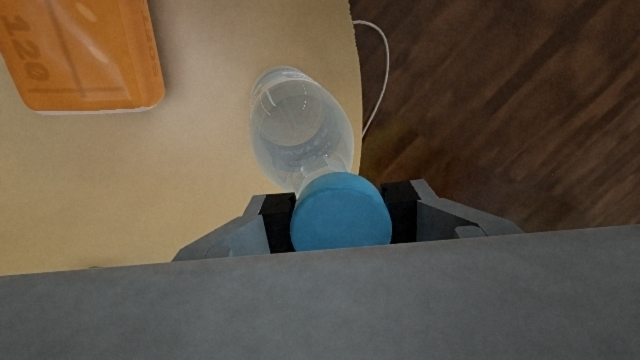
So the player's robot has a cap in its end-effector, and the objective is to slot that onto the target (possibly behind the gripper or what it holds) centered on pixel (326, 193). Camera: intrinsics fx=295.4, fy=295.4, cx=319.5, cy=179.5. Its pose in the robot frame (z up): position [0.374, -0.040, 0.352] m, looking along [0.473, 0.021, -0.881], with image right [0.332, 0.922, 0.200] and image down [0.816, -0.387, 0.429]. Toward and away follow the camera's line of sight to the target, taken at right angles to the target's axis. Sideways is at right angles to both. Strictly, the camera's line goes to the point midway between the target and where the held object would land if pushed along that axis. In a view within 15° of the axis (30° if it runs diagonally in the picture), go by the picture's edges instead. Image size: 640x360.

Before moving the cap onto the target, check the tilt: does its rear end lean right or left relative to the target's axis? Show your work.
Leading end at [339, 213]
10 mm back along its center line: [340, 226]
If it were straight, that would be at [347, 230]
The difference has a component of 5.1 px left
At about 3.16 px/mm, that's 5.1 / 3.16 = 1.6 mm
Its rear end leans asin(1.6 / 10) = 9° that way, so its leading end points right
So: left
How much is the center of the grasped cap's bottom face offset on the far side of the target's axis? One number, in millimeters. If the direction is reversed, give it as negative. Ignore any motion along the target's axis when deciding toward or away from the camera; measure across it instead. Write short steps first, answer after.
Leading end at [339, 213], target at [326, 193]
Gap along the axis ≈ 23.7 mm
Pushed straight on, it lands at [324, 183]
Its miss has a component of 9.7 px to the near side
Scale that way ≈ 2.05 px/mm
Offset = 9.7 / 2.05 = 4.7 mm
So: -4.7
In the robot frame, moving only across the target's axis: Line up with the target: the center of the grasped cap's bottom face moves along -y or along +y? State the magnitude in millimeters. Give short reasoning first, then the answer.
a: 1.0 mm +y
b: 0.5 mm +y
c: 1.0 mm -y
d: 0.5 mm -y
Move right ≈ -1.2 mm, along [-0.05, 1.00, 0.00]
Move to the far side ≈ 4.7 mm, along [1.00, 0.05, 0.00]
y: -1.2 × 1.0 + 4.7 × 0.05 = -1.0 mm
So: c
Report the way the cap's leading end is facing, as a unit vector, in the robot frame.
[0.21, 0.17, -0.96]
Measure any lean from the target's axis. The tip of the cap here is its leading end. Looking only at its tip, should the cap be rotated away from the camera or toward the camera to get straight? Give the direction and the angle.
Toward the camera, 13°
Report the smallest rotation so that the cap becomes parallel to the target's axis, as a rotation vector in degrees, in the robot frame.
[-10, 12, 0]
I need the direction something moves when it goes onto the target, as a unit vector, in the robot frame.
[0.00, 0.00, -1.00]
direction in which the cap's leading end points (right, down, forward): [0.04, -0.31, 0.95]
